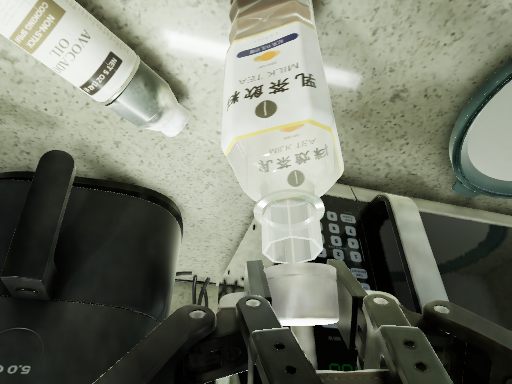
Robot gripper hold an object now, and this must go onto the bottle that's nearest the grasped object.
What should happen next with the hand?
Swing the object's rear end 15 deg toward the viewer, pivoting on its leading end. Move the object 2 mm to the left and 3 mm toward the viewer. Then guide it straight on.

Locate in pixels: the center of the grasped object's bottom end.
[298, 269]

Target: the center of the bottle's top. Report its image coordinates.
[292, 251]

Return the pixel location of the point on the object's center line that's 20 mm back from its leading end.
[301, 318]

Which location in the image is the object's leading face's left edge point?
[261, 270]

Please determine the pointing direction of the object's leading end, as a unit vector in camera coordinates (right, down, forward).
[-0.01, -0.93, 0.38]

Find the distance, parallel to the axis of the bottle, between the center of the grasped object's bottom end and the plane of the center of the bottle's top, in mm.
7 mm

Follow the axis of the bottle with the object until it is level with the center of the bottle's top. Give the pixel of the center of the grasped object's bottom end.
[297, 254]

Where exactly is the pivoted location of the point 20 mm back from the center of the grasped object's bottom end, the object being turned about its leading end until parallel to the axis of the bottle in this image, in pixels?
[302, 315]
